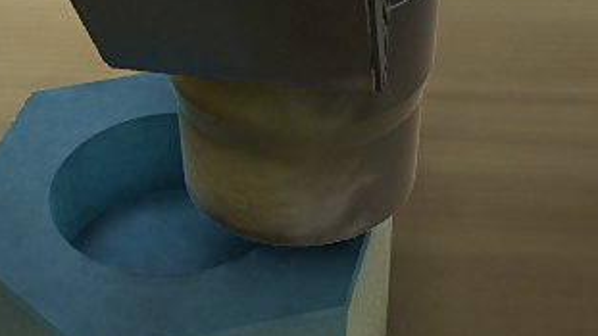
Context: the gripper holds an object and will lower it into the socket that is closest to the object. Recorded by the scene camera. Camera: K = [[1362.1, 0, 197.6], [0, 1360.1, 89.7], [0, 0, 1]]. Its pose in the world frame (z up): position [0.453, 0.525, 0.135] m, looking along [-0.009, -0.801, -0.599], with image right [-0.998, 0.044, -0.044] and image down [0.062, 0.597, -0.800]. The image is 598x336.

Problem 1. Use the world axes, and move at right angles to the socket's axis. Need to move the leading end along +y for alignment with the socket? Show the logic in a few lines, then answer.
Move right ≈ -14.8 mm, along [-1.00, 0.04, 0.00]
Move to the far side ≈ -1.5 mm, along [-0.04, -1.00, 0.00]
y: -14.8 × 0.04 + -1.5 × -1.0 = 0.9 mm
Answer: Yes

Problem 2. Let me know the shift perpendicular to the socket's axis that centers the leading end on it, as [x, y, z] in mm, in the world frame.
[14.8, 0.8, 0.0]

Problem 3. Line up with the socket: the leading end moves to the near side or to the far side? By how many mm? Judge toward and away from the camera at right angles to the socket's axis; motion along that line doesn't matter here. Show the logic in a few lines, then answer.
Leading end at [299, 170], socket at [172, 187]
Gap along the axis ≈ 0.7 mm
Pushed straight in, it lands at [299, 175]
Its miss has a component of 8.3 px to the far side
Scale that way ≈ 5.65 px/mm
Offset = 8.3 / 5.65 = 1.5 mm
Answer: 1.5 mm to the near side

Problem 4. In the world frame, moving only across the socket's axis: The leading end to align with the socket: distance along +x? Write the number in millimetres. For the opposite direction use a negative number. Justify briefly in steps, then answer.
Move right ≈ -14.8 mm, along [-1.00, 0.04, 0.00]
Move to the far side ≈ -1.5 mm, along [-0.04, -1.00, 0.00]
x: -14.8 × -1.0 + -1.5 × -0.04 = 14.9 mm
Answer: 14.9

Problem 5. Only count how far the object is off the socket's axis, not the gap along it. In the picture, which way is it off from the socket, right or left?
right

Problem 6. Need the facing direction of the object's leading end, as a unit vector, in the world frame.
[-0.01, 0.02, -1.00]
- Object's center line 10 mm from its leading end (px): [298, 100]
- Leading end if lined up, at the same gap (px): [171, 183]
